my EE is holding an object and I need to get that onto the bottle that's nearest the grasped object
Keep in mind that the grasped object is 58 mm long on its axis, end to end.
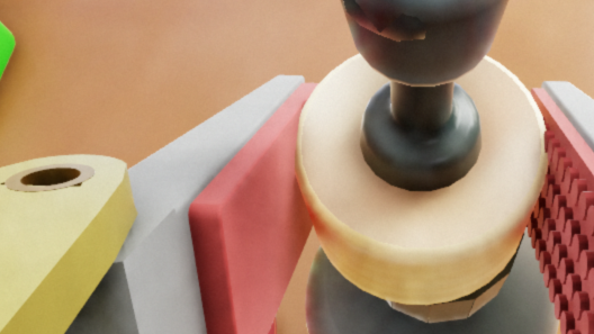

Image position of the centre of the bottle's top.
[440, 223]
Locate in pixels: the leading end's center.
[419, 206]
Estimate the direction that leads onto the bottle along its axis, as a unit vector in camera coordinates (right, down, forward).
[0.01, 0.31, 0.95]
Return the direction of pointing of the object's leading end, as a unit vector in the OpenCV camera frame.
[0.01, 0.39, 0.92]
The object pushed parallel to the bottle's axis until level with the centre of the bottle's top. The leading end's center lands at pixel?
[419, 222]
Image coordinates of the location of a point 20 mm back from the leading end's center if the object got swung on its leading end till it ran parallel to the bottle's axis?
[420, 155]
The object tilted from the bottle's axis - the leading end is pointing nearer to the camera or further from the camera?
nearer
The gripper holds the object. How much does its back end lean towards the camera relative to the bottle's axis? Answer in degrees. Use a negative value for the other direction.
-5
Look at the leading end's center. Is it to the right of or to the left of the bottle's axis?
left
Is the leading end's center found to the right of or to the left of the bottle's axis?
left
